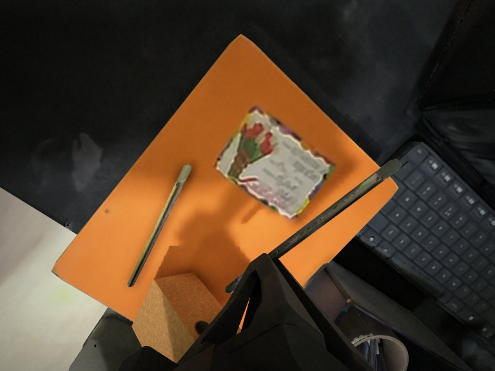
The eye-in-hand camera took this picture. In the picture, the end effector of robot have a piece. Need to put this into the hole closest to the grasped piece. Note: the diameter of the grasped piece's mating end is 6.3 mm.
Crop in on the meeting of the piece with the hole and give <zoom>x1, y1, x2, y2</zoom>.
<zoom>160, 260, 260, 360</zoom>
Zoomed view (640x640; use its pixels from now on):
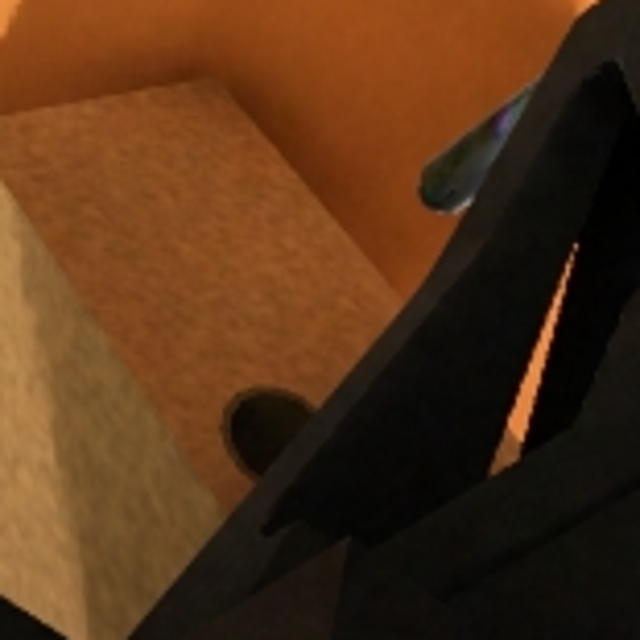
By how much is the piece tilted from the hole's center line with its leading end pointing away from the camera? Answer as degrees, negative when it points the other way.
5
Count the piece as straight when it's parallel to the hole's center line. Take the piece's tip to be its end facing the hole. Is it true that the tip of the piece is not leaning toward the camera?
Yes
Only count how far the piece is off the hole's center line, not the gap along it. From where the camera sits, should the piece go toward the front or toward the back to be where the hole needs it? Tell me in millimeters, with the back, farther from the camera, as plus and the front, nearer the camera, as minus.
-4.7 mm
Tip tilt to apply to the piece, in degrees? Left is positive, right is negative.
-21°
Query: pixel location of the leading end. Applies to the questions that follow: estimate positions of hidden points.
[428, 196]
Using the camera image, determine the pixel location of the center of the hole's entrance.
[281, 439]
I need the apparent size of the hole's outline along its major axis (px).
111 px
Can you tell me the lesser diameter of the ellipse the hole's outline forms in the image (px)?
83 px
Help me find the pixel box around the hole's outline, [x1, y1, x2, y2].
[230, 393, 331, 488]
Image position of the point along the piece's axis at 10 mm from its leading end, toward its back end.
[493, 148]
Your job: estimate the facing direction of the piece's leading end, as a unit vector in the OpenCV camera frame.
[-0.72, 0.64, 0.27]
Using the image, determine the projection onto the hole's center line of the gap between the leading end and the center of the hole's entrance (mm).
30.5 mm
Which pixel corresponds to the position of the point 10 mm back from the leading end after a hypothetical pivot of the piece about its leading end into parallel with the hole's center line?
[469, 121]
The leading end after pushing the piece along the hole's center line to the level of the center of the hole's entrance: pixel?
[310, 419]
